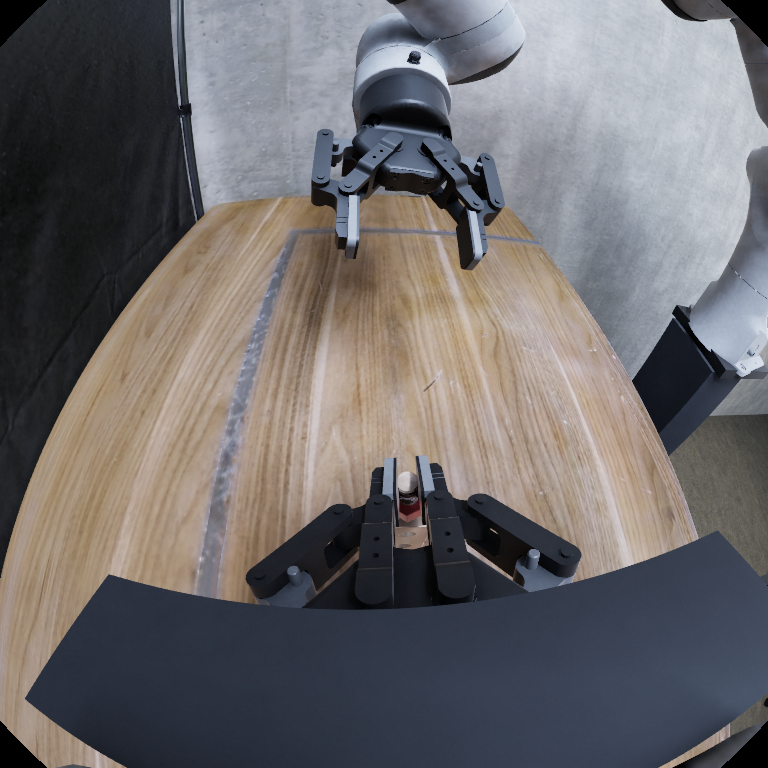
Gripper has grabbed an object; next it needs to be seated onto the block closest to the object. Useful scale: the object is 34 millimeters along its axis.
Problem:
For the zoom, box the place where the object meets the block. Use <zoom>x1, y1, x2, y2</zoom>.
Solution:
<zoom>350, 470, 450, 570</zoom>
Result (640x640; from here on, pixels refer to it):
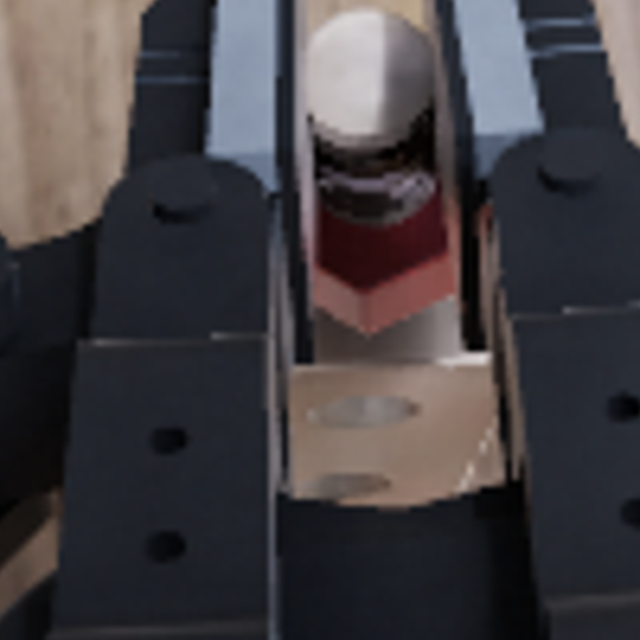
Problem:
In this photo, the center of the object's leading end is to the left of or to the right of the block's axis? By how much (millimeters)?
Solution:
0.3 mm right
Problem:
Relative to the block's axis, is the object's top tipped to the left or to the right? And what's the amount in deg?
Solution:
6.8° left
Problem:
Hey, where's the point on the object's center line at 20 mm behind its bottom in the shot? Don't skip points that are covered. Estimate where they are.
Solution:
[370, 133]
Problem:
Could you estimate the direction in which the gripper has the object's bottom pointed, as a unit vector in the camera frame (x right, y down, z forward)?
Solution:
[0.08, 0.67, 0.74]
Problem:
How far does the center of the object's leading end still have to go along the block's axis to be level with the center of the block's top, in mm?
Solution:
4.0 mm
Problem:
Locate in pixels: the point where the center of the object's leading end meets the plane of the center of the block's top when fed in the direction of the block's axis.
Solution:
[371, 231]
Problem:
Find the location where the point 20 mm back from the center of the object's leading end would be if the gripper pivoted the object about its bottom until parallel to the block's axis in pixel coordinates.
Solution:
[397, 135]
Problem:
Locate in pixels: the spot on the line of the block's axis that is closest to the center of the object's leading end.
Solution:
[373, 212]
